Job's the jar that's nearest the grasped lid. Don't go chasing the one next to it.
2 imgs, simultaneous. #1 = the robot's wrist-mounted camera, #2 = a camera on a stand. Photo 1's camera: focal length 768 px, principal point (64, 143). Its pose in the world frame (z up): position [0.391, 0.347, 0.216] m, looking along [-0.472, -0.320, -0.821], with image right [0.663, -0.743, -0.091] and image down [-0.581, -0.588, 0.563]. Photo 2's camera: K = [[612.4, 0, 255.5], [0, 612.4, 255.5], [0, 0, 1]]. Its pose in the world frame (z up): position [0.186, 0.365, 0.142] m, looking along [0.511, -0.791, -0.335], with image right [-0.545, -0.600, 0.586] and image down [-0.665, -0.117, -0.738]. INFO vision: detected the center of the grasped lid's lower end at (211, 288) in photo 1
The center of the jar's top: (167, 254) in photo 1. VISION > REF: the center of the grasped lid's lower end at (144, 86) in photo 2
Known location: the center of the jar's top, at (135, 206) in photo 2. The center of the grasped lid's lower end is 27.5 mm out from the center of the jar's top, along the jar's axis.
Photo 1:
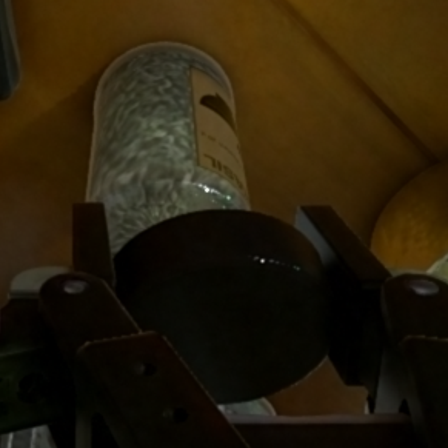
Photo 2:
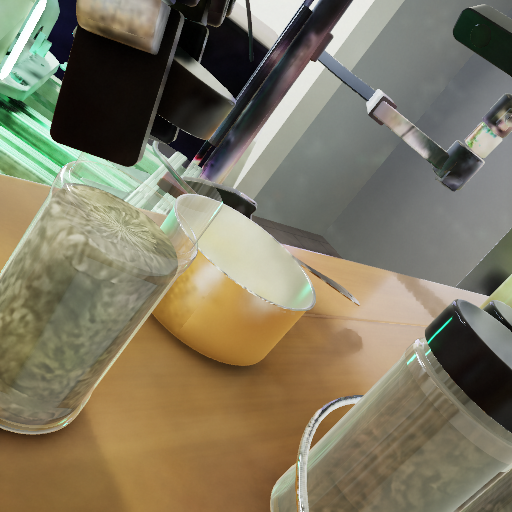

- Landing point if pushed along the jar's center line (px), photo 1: (203, 204)
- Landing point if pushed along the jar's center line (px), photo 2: (94, 166)
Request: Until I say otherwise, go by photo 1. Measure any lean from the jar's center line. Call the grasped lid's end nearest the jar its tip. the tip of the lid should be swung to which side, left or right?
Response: right
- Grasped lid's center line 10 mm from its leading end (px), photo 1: (218, 328)
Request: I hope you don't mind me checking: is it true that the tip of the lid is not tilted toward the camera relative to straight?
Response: No
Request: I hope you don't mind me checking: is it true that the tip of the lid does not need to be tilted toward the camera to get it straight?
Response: Yes
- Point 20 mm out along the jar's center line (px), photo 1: (168, 315)
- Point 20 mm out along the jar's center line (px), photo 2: (173, 149)
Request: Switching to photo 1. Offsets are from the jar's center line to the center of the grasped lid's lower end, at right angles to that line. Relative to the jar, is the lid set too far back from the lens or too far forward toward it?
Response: Too far forward toward the lens, 15.4 mm.
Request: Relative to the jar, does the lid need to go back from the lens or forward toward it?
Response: Back from the lens, 15.4 mm.
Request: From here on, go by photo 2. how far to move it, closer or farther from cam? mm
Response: closer, 9.0 mm
